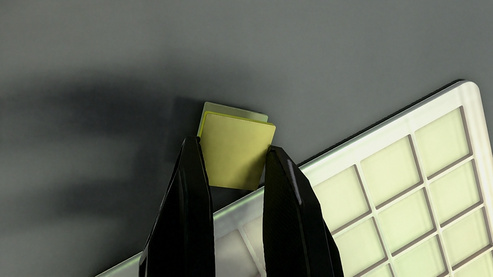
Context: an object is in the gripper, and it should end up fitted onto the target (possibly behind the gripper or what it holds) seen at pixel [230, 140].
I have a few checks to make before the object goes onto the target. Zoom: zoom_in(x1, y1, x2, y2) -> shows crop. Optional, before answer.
zoom_in(150, 40, 330, 220)
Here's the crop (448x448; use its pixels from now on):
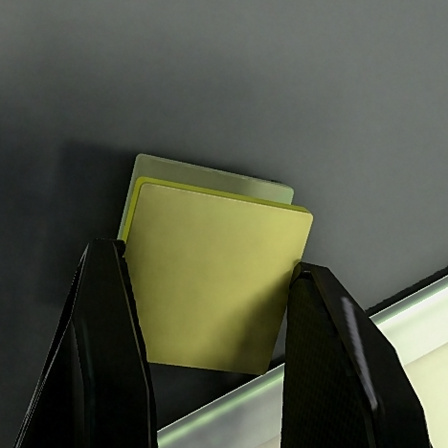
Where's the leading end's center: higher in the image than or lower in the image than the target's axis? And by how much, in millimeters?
0 mm
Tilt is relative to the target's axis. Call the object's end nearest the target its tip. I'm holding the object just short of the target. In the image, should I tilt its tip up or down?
Down
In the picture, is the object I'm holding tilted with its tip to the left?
Yes
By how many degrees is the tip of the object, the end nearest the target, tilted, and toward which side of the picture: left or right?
2° to the left
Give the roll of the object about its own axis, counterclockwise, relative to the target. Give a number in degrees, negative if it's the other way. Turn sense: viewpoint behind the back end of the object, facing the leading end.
0
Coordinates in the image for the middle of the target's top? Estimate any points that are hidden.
(200, 251)
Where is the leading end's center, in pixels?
(202, 276)
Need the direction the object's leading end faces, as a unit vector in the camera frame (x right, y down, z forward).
[-0.30, -0.33, 0.89]
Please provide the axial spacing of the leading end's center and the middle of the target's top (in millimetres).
15 mm
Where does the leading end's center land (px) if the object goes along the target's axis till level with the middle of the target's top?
(179, 250)
